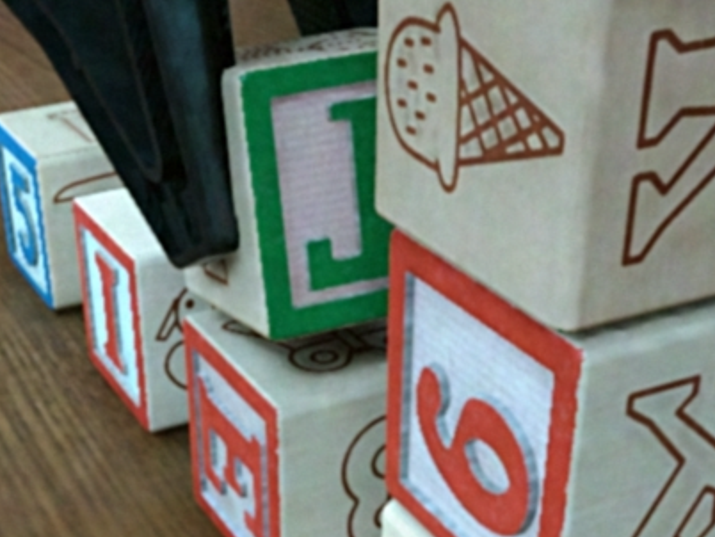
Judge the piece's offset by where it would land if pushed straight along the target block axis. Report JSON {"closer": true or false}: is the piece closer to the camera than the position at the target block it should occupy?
{"closer": true}
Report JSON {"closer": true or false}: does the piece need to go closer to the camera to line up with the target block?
{"closer": false}
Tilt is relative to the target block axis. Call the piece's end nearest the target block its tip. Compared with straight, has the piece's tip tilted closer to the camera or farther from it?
Closer to the camera.
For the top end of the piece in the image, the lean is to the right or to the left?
left
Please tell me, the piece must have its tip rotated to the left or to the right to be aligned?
To the left.
